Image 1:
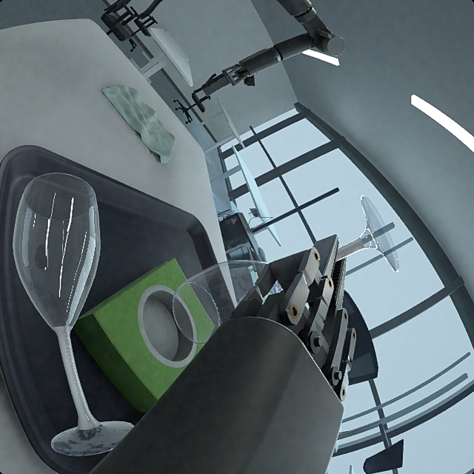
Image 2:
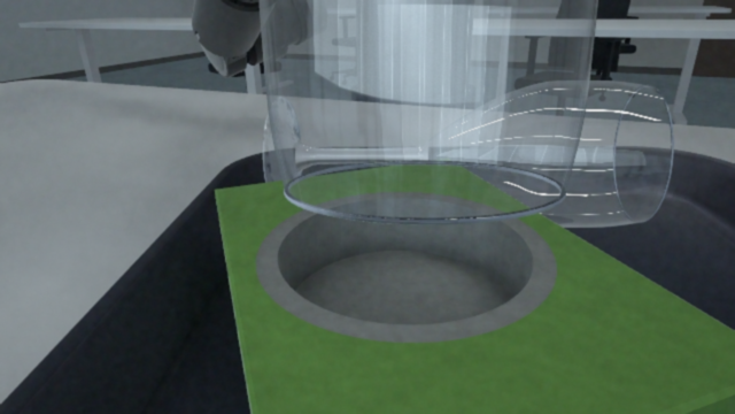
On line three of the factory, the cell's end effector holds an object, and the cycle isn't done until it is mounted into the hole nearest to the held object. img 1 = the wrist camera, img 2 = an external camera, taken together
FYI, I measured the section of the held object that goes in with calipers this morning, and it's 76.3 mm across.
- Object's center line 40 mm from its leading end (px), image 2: [422, 26]
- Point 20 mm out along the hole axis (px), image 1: [185, 320]
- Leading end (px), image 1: [197, 312]
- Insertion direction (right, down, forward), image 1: [-0.87, 0.42, 0.25]

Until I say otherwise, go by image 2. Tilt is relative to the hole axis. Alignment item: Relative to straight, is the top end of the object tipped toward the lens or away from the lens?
The top end is tipped 9.2° away from the lens.

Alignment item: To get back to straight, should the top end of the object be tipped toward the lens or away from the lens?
The top end should be tipped 9.2° toward the lens.
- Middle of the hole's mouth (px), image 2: [403, 246]
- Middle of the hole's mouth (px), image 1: [170, 325]
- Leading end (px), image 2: [420, 187]
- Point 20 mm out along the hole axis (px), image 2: [403, 188]

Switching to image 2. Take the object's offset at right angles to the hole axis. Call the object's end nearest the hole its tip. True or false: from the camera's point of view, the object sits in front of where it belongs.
True

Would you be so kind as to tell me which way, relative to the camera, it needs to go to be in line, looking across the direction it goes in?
Away from the camera
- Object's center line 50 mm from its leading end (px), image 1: [234, 298]
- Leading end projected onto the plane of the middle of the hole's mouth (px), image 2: [417, 275]
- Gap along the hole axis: 27.1 mm

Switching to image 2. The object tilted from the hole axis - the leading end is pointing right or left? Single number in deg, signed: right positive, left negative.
0.7
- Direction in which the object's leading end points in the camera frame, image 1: [-0.81, 0.44, 0.40]
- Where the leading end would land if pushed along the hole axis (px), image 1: [178, 319]

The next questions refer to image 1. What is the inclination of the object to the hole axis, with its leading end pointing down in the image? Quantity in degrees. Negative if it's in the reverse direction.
-0.1
